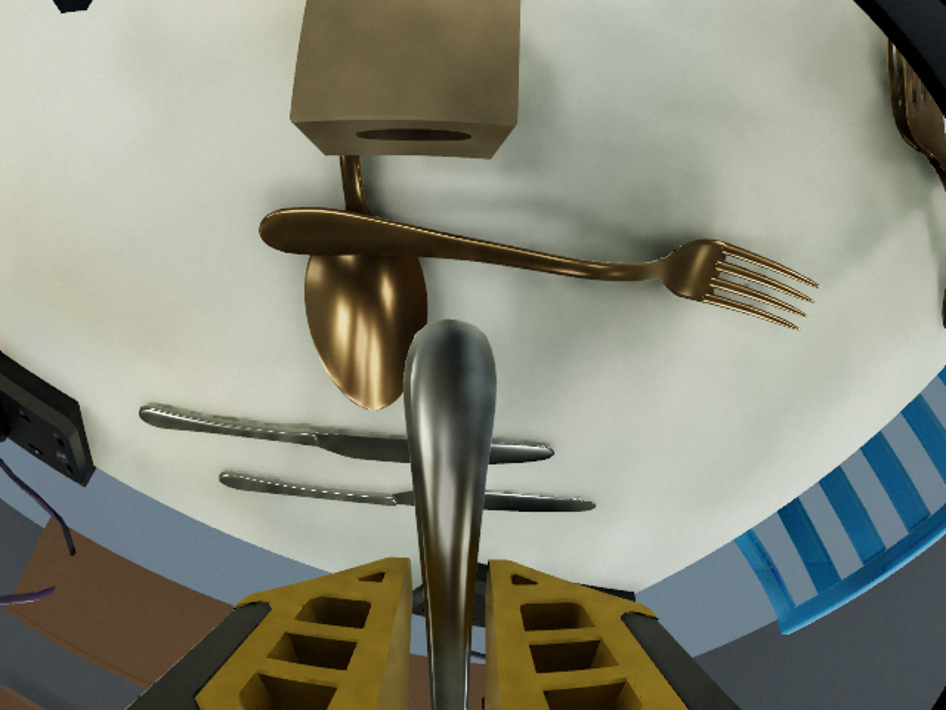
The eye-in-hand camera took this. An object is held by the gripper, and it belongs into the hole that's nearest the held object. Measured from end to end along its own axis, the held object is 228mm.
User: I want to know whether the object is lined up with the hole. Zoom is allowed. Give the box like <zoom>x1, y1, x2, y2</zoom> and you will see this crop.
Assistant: <zoom>210, 70, 780, 640</zoom>
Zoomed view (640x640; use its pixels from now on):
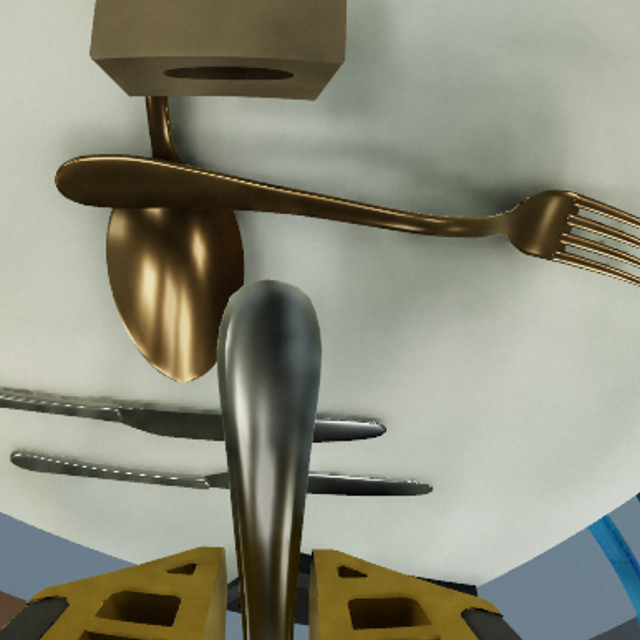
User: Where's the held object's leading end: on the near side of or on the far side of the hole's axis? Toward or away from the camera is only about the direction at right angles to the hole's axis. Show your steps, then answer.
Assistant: Leading end at (271, 278), hole at (227, 73)
Gap along the axis ≈ 31.8 mm
Pushed straight in, it lands at (279, 83)
Its miss has a component of 8.0 px to the far side
Scale that way ≈ 1.62 px/mm
Offset = 8.0 / 1.62 = 4.9 mm
Answer: Far side
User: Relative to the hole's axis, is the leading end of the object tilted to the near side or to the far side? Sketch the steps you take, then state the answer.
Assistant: Leading end at (271, 278)
50 mm back along its center line: (265, 563)
If it were straight, that would be at (264, 535)
The difference has a component of 31.9 px to the near side
At about 3.26 px/mm, that's 31.9 / 3.26 = 9.8 mm
Its tail end leans asin(9.8 / 50) = 11° that way, so its leading end points to the far side
Answer: Far side
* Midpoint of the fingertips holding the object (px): (268, 563)
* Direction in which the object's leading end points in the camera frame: [0.03, -1.00, -0.02]
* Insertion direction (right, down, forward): [0.04, -0.98, -0.22]
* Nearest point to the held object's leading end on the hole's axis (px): (219, 281)
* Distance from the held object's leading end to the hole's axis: 9.5 mm
